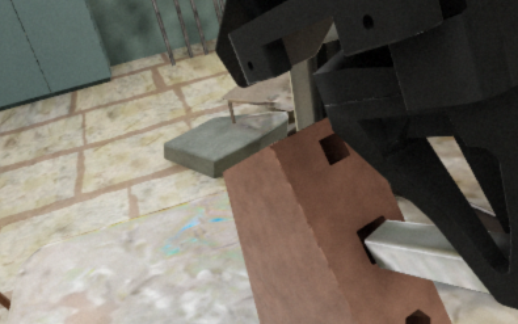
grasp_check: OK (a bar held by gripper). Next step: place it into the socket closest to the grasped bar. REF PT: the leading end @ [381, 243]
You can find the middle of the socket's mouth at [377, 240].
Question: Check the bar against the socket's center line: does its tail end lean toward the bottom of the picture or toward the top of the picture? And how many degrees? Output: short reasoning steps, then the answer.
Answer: Leading end at [381, 243]
30 mm back along its center line: [435, 253]
If it were straight, that would be at [433, 239]
The difference has a component of 14.6 px toward the bottom of the picture
At about 2.72 px/mm, that's 14.6 / 2.72 = 5.4 mm
Its tail end leans asin(5.4 / 30) = 10° that way, so its leading end points toward the top of the picture
So: 10 deg down

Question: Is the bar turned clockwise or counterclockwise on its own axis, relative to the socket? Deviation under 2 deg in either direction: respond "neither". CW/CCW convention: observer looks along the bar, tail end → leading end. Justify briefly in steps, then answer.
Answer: Across its leading end, its midline runs from [370, 254] to [393, 232]
Matched to the socket, that would run from [368, 251] to [394, 235]
So it's rolled about 11° counterclockwise
So: counterclockwise

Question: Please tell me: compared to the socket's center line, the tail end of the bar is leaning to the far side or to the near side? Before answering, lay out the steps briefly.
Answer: Leading end at [381, 243]
30 mm back along its center line: [435, 253]
If it were straight, that would be at [433, 239]
The difference has a component of 2.3 px to the far side
At about 2.13 px/mm, that's 2.3 / 2.13 = 1.1 mm
Its tail end leans asin(1.1 / 30) = 2° that way, so its leading end points to the near side
So: far side

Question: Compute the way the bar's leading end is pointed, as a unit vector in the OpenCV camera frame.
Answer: [-0.42, -0.12, 0.90]

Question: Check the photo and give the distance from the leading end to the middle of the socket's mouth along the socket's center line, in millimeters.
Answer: 3.5

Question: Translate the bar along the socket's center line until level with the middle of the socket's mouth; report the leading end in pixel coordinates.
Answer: [376, 244]
